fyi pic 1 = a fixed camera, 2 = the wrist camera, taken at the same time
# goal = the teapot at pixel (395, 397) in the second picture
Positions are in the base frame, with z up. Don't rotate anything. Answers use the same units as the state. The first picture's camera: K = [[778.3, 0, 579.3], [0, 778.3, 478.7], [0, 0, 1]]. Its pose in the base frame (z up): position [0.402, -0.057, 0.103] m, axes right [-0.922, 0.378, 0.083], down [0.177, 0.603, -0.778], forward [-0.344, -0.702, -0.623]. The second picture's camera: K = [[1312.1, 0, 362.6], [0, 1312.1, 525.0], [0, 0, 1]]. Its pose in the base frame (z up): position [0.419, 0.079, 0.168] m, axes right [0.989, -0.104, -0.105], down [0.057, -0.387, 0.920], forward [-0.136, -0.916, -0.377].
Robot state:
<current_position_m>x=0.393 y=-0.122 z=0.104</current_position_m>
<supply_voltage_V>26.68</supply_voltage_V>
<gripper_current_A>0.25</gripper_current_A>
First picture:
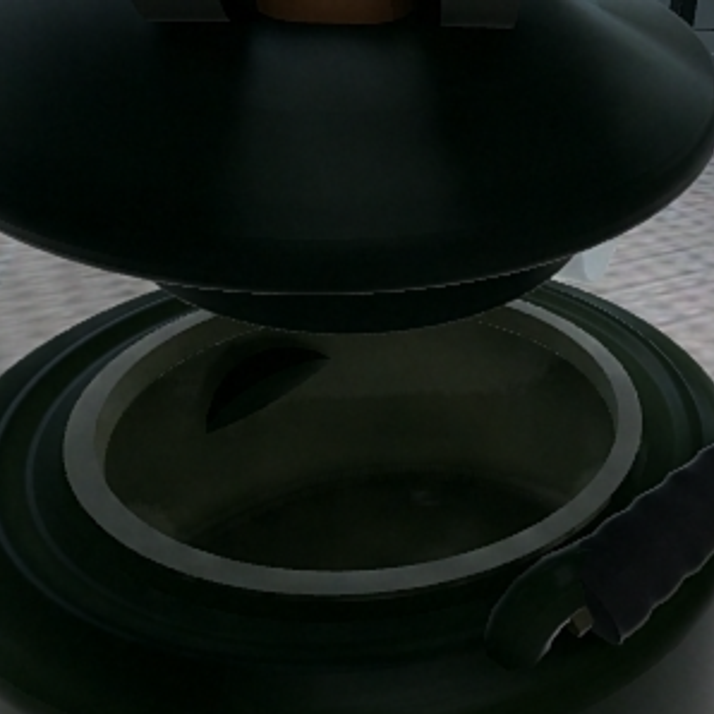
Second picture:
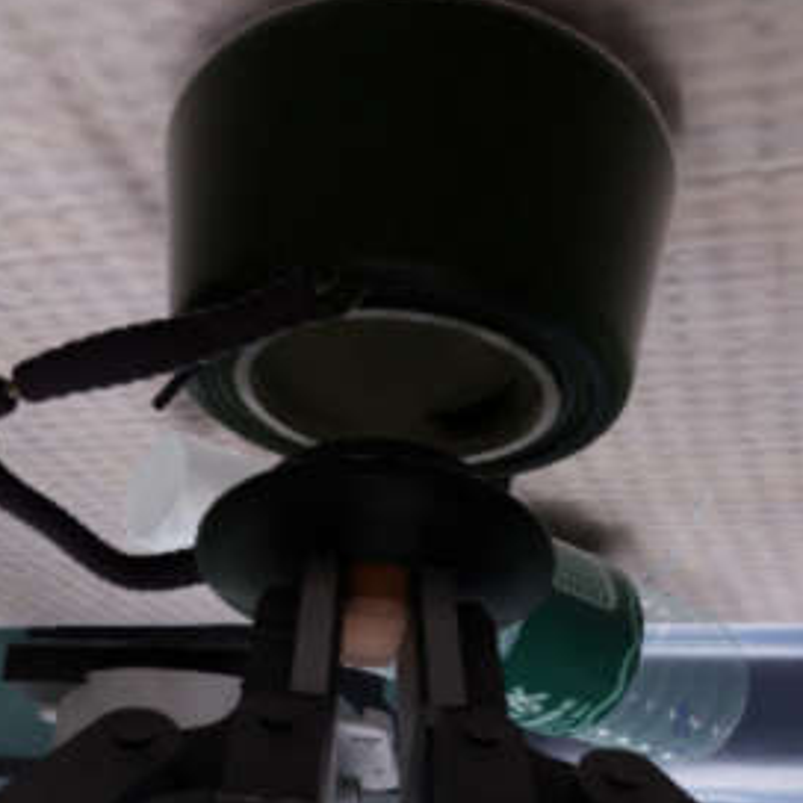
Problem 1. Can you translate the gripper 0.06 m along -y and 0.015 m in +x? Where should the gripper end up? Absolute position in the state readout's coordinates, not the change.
x=0.408 y=-0.182 z=0.104
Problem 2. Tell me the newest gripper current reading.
0.25 A
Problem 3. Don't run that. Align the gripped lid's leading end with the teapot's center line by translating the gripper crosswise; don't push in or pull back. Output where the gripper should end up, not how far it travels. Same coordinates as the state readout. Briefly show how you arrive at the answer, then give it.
Now at x=0.393 y=-0.122 z=0.104
Move by x=0.001 y=0.000 z=0.000
x: 0.393 + 0.001 = 0.394
y: -0.122 + 0.000 = -0.122
z: 0.104 + 0.000 = 0.104
So: x=0.394 y=-0.122 z=0.104
